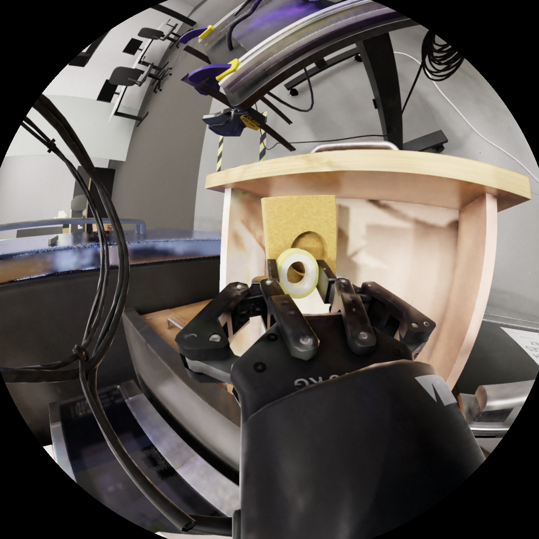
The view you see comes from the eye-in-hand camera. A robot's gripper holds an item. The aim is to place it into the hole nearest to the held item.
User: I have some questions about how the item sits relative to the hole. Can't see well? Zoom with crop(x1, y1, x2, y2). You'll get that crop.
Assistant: crop(230, 190, 350, 310)
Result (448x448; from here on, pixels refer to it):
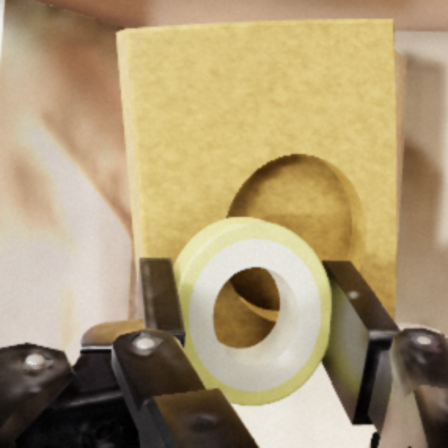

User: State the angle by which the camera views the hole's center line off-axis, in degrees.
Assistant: 23.6°

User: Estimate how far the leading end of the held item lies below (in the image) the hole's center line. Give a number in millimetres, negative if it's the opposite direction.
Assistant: 12

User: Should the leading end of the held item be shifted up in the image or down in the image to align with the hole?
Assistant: Up

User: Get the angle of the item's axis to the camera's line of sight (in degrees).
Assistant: 15.7°

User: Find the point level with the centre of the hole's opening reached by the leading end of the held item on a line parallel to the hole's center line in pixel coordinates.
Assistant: (230, 289)

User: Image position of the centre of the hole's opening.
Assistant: (296, 241)

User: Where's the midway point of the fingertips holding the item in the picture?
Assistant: (240, 300)

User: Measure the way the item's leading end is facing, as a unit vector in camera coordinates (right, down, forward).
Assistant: [-0.06, -0.19, 0.98]

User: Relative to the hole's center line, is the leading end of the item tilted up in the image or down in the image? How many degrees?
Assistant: Down, 7.7°

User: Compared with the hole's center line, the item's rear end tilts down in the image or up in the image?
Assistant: Up

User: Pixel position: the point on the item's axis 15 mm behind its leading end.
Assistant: (254, 317)
